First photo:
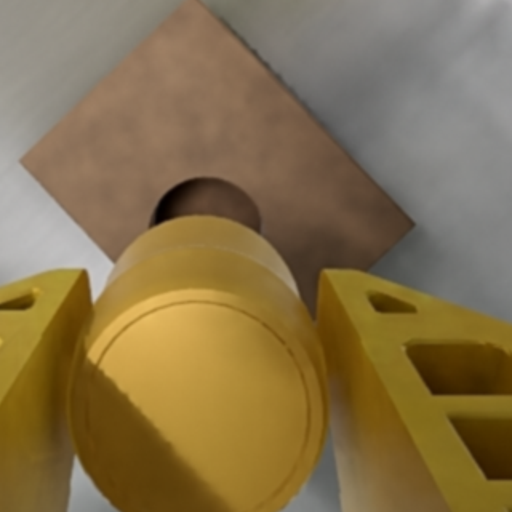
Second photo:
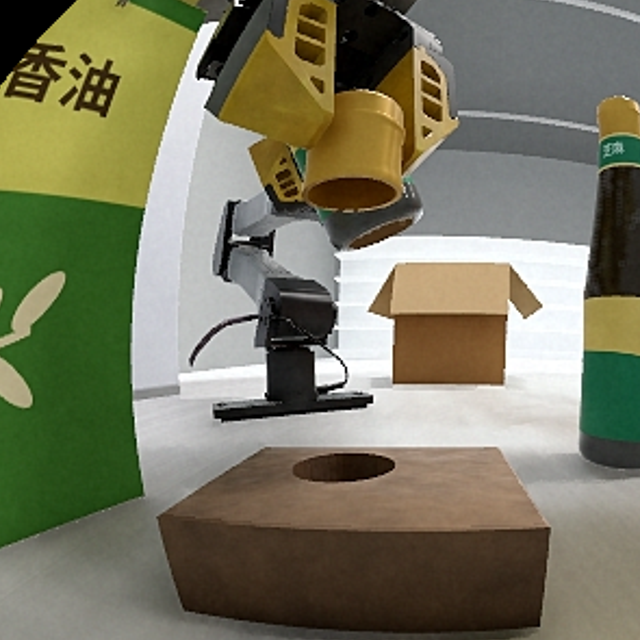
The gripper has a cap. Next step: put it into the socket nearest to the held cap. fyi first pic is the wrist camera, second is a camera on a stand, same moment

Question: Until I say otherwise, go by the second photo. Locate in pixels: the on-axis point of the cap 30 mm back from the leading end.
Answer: [356, 121]

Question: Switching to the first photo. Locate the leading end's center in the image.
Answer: [200, 313]

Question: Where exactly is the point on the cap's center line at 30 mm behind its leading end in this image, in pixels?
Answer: [197, 398]

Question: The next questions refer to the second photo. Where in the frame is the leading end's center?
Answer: [351, 195]

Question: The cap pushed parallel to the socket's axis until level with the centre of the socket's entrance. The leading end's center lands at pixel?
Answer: [350, 470]

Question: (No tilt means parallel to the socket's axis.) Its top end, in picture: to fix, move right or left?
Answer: right

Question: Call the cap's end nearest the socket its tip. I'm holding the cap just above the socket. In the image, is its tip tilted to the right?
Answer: Yes

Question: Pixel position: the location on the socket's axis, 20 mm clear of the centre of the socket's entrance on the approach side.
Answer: [340, 408]

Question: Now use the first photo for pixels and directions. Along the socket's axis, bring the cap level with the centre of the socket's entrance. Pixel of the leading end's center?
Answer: [210, 215]

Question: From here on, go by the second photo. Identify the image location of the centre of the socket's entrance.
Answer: [343, 465]

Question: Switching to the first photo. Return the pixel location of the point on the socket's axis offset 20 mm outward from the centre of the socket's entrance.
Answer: [204, 250]

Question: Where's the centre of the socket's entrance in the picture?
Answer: [206, 235]

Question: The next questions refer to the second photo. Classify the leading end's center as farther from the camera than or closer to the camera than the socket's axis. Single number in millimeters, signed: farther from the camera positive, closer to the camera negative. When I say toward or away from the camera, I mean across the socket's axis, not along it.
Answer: -6

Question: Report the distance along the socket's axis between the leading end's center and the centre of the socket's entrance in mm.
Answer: 92 mm
